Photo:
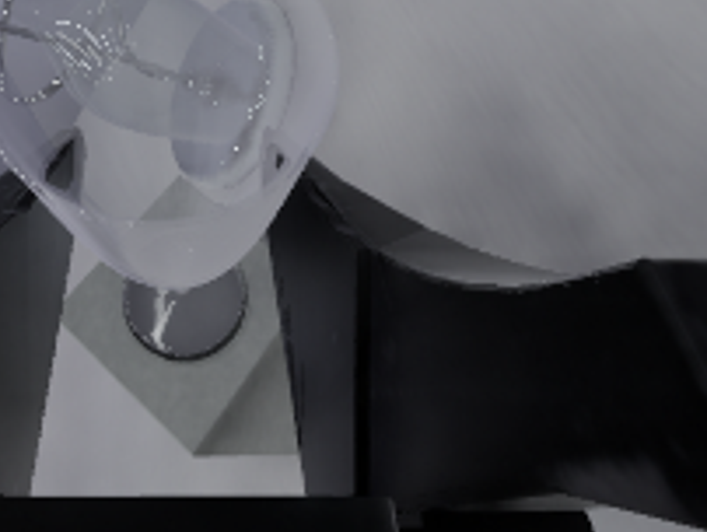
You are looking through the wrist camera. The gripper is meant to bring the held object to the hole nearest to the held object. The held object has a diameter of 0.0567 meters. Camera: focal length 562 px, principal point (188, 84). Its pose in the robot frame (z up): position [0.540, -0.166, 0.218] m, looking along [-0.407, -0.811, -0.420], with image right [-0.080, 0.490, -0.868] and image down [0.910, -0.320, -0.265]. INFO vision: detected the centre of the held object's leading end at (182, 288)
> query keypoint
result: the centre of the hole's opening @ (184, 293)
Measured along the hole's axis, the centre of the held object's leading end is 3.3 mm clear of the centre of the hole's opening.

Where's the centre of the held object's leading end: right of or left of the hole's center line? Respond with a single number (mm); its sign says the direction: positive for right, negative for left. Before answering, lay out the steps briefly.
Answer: Leading end at (182, 288), hole at (184, 293)
Gap along the axis ≈ 3.3 mm
Pushed straight in, it lands at (182, 290)
Its miss has a component of 1.8 px left
Scale that way ≈ 2.11 px/mm
Offset = 1.8 / 2.11 = 0.9 mm
=> -0.9
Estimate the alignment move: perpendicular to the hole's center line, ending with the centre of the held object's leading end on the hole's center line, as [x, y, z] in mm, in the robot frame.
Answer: [1.0, 0.6, -0.7]
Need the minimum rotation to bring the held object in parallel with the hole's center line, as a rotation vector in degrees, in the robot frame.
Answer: [0, -2, 3]
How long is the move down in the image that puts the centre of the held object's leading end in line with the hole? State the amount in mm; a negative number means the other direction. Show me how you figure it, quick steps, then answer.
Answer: Leading end at (182, 288), hole at (184, 293)
Gap along the axis ≈ 3.3 mm
Pushed straight in, it lands at (182, 290)
Its miss has a component of 2.4 px up in the image
Scale that way ≈ 2.19 px/mm
Offset = 2.4 / 2.19 = 1.1 mm
=> 1.1
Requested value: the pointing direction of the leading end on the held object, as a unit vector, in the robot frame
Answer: [0.10, -0.86, -0.50]
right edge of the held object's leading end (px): (243, 288)
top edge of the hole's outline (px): (185, 231)
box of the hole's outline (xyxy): [122, 231, 246, 362]
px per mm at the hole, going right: 2.1
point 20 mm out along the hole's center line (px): (184, 282)
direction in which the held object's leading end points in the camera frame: [0.01, 0.50, 0.87]
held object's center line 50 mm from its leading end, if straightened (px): (182, 257)
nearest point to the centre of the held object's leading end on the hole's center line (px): (184, 291)
